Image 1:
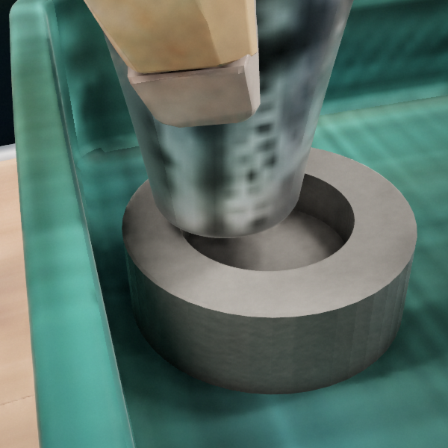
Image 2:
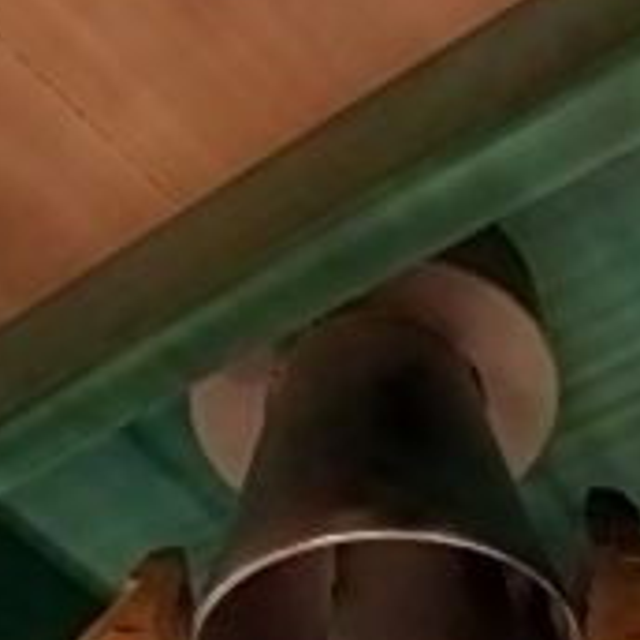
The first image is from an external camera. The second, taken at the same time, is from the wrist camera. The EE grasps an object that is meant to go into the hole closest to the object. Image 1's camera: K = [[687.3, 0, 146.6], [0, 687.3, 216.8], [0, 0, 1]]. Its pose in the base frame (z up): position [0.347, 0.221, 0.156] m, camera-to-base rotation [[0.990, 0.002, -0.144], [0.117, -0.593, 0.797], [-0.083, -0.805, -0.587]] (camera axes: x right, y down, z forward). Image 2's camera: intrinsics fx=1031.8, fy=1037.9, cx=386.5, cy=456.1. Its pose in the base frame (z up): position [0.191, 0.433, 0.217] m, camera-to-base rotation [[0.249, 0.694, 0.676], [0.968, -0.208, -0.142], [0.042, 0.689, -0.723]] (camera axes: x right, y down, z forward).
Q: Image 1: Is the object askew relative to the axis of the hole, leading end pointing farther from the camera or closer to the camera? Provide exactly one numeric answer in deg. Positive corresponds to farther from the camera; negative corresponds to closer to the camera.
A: 1
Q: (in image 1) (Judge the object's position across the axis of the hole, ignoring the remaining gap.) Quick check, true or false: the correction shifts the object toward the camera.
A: True
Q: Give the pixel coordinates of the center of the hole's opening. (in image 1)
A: (264, 214)
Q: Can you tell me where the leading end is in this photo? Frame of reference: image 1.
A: (225, 197)
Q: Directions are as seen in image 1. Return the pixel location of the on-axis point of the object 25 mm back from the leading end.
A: (224, 127)
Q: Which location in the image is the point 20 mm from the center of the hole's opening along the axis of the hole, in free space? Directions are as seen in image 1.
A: (265, 159)
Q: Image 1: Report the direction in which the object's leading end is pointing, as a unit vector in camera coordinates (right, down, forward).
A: [0.08, 0.80, 0.60]
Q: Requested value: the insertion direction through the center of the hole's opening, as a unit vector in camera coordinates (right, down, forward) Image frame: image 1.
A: [0.08, 0.81, 0.59]
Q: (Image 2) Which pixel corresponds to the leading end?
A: (374, 385)
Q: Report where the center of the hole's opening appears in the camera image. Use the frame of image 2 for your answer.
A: (375, 412)
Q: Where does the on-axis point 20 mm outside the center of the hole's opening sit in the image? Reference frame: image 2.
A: (378, 470)
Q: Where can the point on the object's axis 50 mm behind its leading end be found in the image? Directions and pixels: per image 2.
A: (380, 549)
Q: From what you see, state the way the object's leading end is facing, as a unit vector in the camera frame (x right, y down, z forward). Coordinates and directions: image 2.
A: [-0.03, -0.69, 0.72]
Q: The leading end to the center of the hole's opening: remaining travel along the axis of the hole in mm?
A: 5 mm
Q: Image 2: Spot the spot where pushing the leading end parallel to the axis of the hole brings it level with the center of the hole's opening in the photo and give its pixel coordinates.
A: (373, 373)
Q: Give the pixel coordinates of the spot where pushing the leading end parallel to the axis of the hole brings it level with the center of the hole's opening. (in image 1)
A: (225, 209)
